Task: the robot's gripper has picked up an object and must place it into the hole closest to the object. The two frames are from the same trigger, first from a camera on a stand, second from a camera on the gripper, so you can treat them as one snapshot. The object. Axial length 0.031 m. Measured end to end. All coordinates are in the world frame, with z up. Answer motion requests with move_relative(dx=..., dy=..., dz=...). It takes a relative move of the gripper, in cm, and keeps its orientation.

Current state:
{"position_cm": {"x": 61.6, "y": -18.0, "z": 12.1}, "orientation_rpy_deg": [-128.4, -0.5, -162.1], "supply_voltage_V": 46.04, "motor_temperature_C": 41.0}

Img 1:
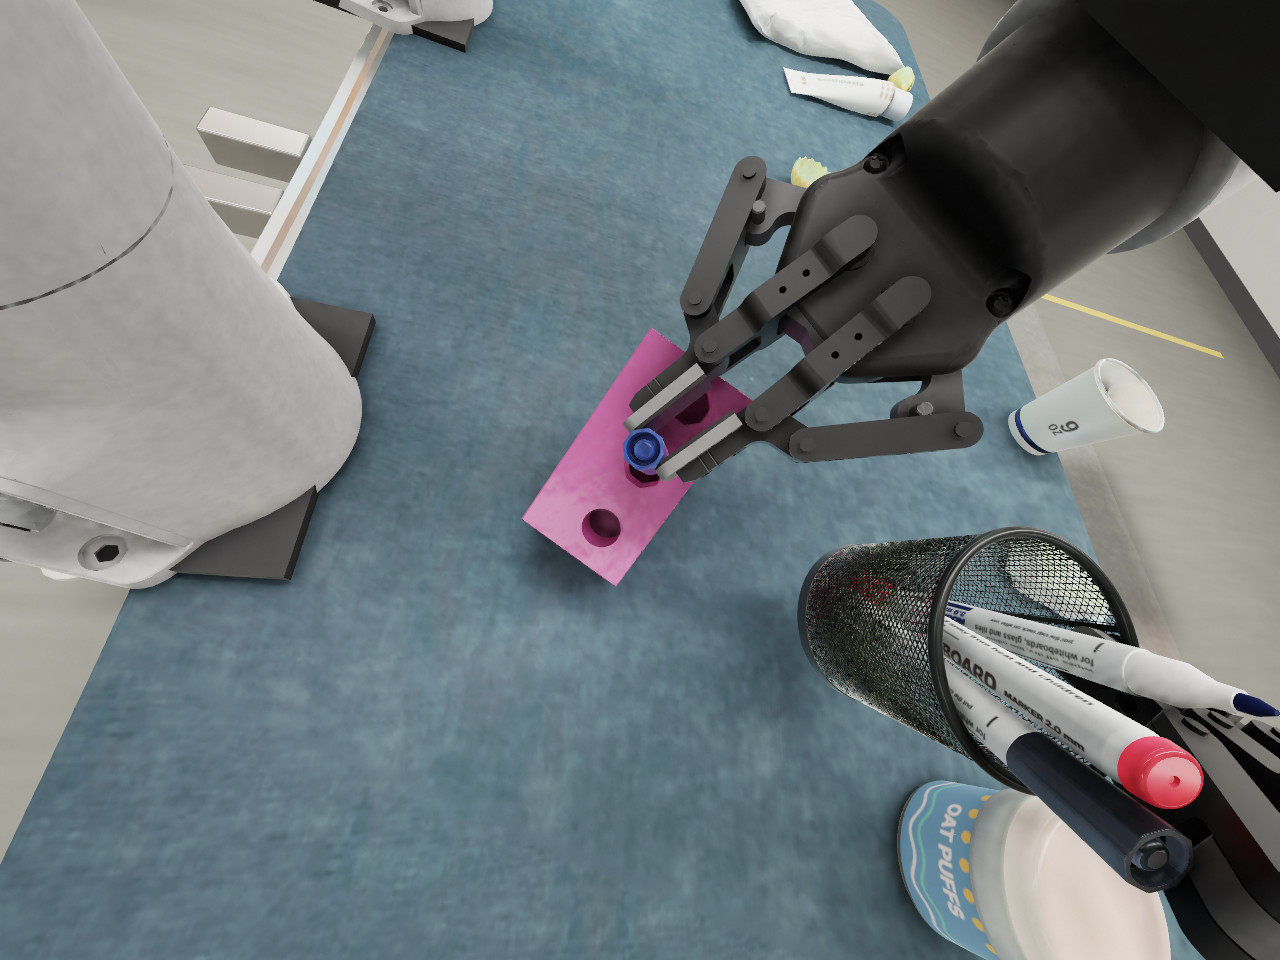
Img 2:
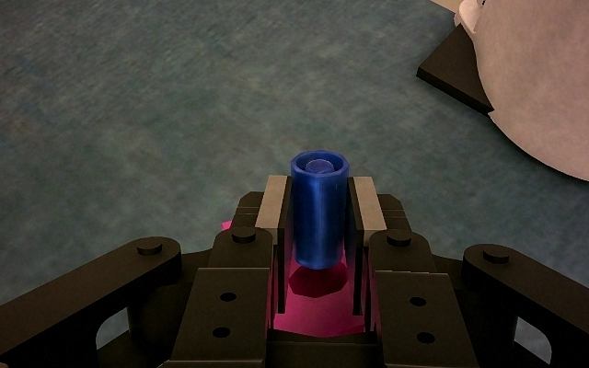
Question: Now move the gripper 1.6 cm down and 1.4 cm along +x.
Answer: move_relative(dx=1.4, dy=0.0, dz=-1.6)
